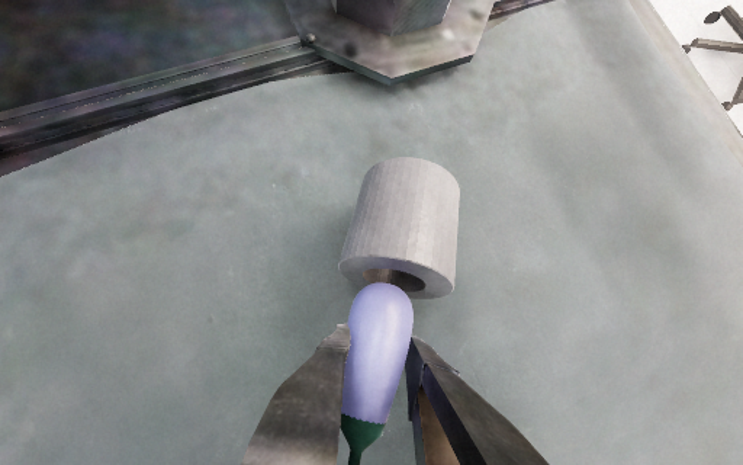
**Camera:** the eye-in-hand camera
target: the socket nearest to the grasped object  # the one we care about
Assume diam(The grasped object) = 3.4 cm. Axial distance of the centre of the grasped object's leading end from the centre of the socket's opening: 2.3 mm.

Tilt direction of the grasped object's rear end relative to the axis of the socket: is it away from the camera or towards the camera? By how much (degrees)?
towards, 1°

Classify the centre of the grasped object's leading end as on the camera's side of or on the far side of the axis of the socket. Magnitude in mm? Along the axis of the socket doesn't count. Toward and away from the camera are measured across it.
Hard to tell from this view: probably between 4.0 mm to the camera's side and 8.0 mm to the far side. A closer look or another angle would help.
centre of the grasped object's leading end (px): (386, 284)
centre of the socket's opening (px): (393, 281)
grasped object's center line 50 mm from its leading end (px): (368, 385)
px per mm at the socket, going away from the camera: 0.6
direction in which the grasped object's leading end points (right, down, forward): [0.20, -0.86, 0.47]
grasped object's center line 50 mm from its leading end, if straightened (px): (368, 385)
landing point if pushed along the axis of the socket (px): (387, 281)
